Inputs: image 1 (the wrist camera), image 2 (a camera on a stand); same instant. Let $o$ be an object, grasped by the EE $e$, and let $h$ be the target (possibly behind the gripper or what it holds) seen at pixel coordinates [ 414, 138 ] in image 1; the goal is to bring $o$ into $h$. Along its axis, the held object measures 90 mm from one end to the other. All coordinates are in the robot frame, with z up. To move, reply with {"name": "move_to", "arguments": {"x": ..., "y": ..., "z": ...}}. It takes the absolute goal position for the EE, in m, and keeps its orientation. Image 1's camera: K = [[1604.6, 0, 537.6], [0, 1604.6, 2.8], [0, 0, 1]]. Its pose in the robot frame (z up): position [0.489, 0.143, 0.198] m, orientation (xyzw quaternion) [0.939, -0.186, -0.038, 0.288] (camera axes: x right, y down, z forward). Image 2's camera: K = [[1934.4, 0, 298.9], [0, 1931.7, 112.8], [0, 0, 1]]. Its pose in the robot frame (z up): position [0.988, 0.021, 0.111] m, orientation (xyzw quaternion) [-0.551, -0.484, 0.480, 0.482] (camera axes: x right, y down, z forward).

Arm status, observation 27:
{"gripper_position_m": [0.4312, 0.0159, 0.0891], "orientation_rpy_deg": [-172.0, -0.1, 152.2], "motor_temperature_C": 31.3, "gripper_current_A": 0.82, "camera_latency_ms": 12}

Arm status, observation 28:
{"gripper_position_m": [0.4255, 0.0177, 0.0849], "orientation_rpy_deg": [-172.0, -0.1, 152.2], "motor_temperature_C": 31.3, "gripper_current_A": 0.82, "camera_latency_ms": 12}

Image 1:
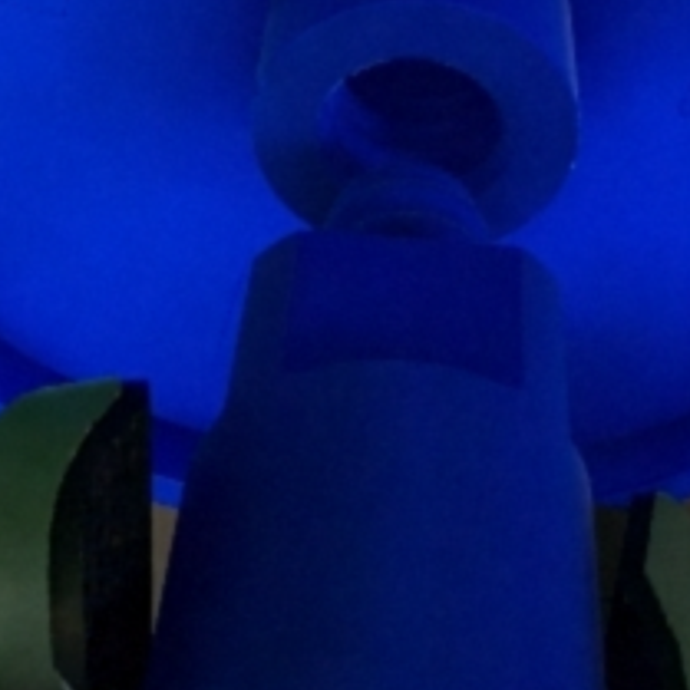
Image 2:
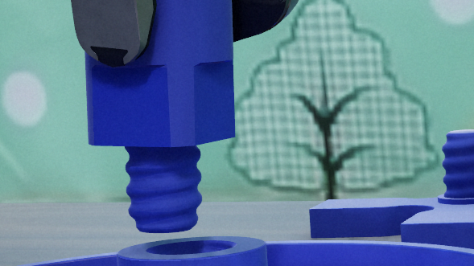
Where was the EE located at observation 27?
[0.4312, 0.0159, 0.0891]
